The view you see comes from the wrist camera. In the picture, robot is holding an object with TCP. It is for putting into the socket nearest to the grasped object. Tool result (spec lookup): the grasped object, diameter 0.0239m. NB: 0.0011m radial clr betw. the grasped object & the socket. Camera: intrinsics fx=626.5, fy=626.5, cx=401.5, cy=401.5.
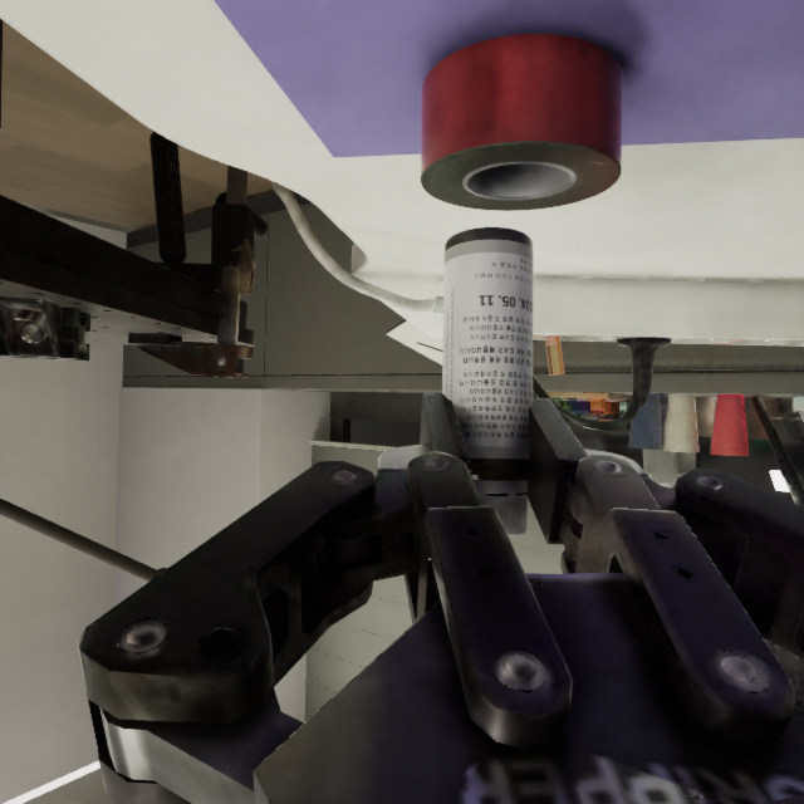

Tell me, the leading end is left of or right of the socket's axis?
left
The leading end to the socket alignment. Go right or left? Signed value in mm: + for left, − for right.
-7.5
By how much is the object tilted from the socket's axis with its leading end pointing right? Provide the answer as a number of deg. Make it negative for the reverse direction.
-1
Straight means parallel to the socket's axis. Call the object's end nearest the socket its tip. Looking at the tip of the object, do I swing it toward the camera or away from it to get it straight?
Toward
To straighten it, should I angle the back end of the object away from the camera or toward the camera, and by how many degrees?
Away from the camera, 5 degrees
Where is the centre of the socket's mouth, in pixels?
(518, 182)
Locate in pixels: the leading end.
(488, 240)
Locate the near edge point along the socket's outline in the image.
(520, 163)
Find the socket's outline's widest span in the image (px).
103 px
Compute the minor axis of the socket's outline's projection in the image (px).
34 px
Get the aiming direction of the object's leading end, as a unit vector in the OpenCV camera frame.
[0.02, -1.00, 0.08]
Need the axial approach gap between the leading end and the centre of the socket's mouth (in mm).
14.6 mm
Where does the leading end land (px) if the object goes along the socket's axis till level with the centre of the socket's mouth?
(490, 186)
